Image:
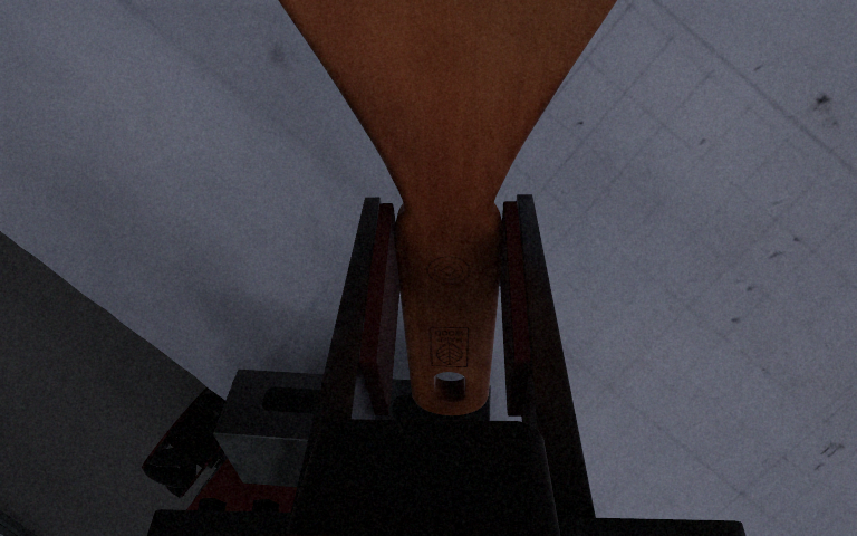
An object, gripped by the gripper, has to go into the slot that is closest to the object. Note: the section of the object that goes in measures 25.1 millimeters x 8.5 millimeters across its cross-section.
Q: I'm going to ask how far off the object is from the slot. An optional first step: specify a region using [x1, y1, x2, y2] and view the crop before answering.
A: [340, 170, 600, 430]
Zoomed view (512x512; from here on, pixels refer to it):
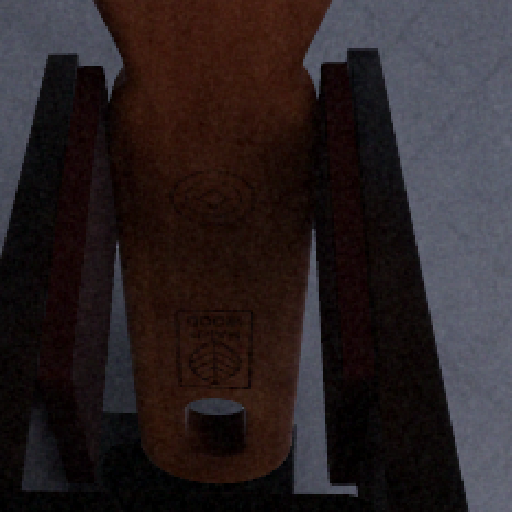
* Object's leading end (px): [216, 467]
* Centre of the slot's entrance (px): [177, 471]
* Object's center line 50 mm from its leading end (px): [215, 303]
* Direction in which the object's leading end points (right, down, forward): [0.03, 0.65, 0.76]
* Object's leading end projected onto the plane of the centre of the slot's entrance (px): [216, 471]
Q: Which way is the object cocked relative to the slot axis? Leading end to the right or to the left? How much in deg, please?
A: 0°
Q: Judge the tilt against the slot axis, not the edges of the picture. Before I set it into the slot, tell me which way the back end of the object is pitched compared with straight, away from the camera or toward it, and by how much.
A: Toward the camera by 4°
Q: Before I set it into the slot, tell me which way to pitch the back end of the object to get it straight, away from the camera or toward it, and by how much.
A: Away from the camera by 4°
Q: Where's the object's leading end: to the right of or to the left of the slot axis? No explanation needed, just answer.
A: Right
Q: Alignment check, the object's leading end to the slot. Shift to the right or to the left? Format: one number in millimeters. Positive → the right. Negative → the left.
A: -7
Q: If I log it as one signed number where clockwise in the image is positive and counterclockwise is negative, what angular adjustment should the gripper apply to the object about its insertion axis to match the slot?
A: 3°
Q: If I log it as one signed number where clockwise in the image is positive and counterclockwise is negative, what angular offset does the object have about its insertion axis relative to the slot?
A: -3°
